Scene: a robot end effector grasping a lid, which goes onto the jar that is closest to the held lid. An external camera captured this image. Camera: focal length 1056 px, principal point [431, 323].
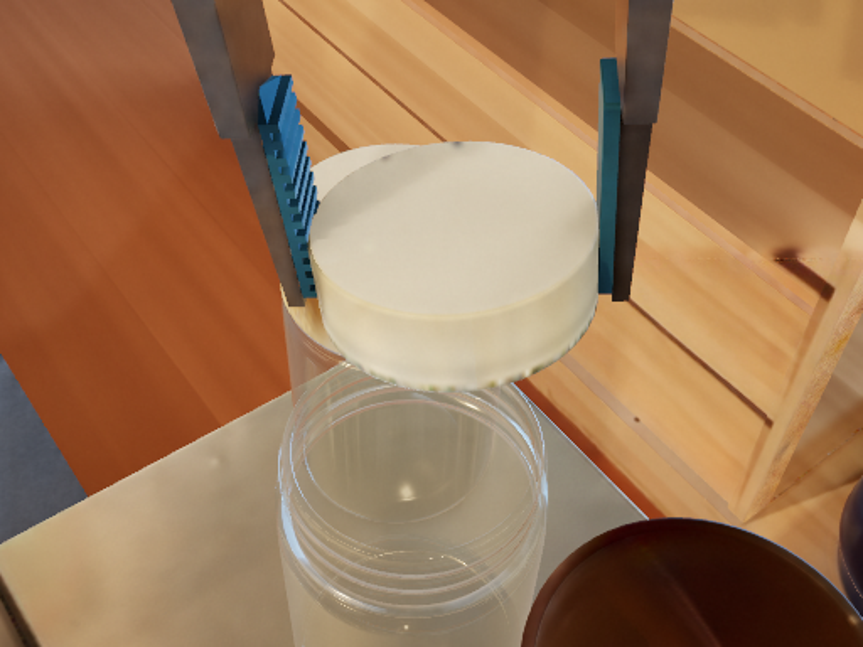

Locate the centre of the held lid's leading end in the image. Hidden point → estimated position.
[458, 293]
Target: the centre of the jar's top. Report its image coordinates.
[413, 443]
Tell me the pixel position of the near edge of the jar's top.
[406, 562]
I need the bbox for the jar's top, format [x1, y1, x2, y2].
[282, 344, 544, 561]
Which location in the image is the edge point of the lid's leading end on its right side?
[598, 288]
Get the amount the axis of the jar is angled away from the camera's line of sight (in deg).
35°
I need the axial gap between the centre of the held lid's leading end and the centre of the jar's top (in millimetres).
13.3 mm
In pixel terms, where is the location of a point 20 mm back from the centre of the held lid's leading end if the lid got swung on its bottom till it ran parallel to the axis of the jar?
[463, 227]
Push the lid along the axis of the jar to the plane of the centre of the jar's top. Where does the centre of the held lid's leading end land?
[455, 333]
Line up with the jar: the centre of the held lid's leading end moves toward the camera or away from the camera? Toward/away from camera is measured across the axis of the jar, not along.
Toward
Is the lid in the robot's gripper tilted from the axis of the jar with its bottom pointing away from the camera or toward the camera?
Toward
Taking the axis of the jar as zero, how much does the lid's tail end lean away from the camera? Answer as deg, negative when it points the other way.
6
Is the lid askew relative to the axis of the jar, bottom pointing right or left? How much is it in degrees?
Right, 7°
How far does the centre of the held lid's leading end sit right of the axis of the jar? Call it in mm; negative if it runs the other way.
8.1
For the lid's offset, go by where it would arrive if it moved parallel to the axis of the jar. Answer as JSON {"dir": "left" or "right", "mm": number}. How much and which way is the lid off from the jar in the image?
{"dir": "right", "mm": 8.1}
